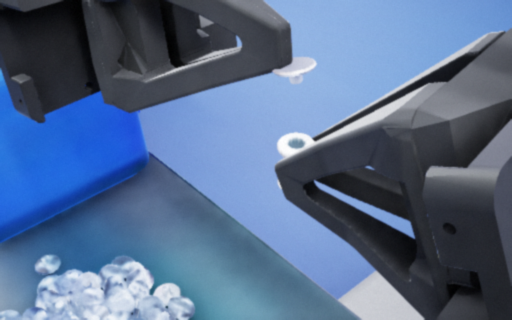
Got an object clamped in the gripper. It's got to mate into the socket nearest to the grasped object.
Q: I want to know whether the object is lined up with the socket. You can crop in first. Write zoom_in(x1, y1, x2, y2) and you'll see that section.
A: zoom_in(250, 50, 370, 170)
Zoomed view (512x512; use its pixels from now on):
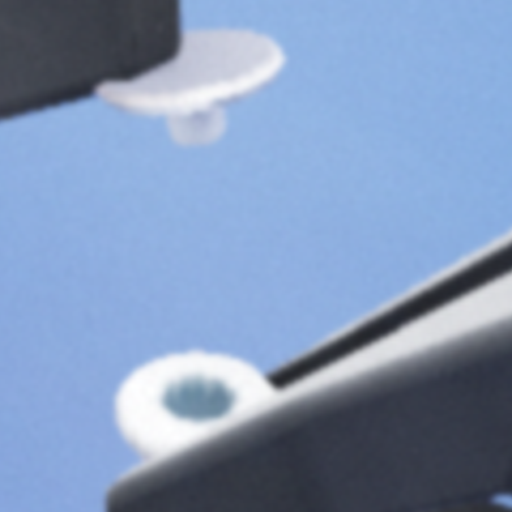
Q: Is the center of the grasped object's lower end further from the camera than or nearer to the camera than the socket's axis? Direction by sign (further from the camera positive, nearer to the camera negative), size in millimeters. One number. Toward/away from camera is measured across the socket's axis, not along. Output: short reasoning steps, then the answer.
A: Lower end at (198, 138), socket at (198, 399)
Gap along the axis ≈ 23.1 mm
Pushed straight in, it lands at (198, 381)
Its miss has a component of 18.4 px further from the camera
Scale that way ≈ 7.13 px/mm
Offset = 18.4 / 7.13 = 2.6 mm
=> 2.6
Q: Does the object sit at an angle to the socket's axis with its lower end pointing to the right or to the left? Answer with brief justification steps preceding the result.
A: Lower end at (198, 138)
10 mm back along its center line: (180, 14)
If it were straight, that would be at (198, 20)
The difference has a component of 18.3 px to the left
At about 13.4 px/mm, that's 18.3 / 13.4 = 1.4 mm
Its back end leans asin(1.4 / 10) = 8° that way, so its lower end points to the right
=> Right
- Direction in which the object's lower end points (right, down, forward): [0.17, 0.87, 0.47]
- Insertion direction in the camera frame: [0.05, 0.79, 0.61]
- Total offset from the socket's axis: 2.6 mm
